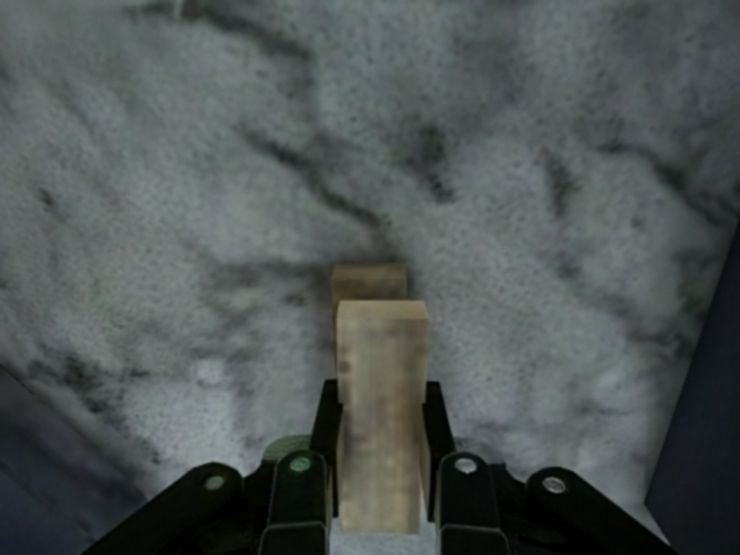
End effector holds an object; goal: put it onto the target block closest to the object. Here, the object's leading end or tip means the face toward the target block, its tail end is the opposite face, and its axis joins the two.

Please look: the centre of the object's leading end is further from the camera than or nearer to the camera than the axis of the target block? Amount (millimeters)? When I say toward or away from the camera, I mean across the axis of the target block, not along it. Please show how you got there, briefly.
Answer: Leading end at (380, 407), target block at (370, 374)
Gap along the axis ≈ 19.6 mm
Pushed straight on, it lands at (380, 373)
Its miss has a component of 1.3 px nearer to the camera
Scale that way ≈ 2.33 px/mm
Offset = 1.3 / 2.33 = 0.6 mm
=> nearer, 0.6 mm

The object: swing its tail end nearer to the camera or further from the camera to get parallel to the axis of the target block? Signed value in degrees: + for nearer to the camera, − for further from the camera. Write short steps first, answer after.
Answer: Leading end at (380, 407)
10 mm back along its center line: (381, 426)
If it were straight, that would be at (381, 428)
The difference has a component of 1.8 px nearer to the camera
At about 2.63 px/mm, that's 1.8 / 2.63 = 0.7 mm
Its tail end leans asin(0.7 / 10) = 4° that way, so its leading end points further from the camera
=> -4

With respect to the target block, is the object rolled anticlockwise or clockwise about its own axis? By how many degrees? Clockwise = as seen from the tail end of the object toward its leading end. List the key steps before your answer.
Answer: Across its leading end, its midline runs from (342, 407) to (419, 408)
Matched to the target block, that would run from (342, 408) to (419, 407)
So it's rolled about 1° clockwise
=> clockwise, 1°

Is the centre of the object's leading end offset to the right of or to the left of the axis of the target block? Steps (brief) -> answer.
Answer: Leading end at (380, 407), target block at (370, 374)
Gap along the axis ≈ 19.6 mm
Pushed straight on, it lands at (380, 373)
Its miss has a component of 9.8 px to the right
Scale that way ≈ 2.76 px/mm
Offset = 9.8 / 2.76 = 3.6 mm
=> right
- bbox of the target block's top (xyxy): [329, 277, 407, 456]
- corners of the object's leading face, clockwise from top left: (339, 299), (423, 299), (416, 500), (344, 499)
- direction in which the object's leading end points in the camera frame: [0.01, -0.32, 0.95]
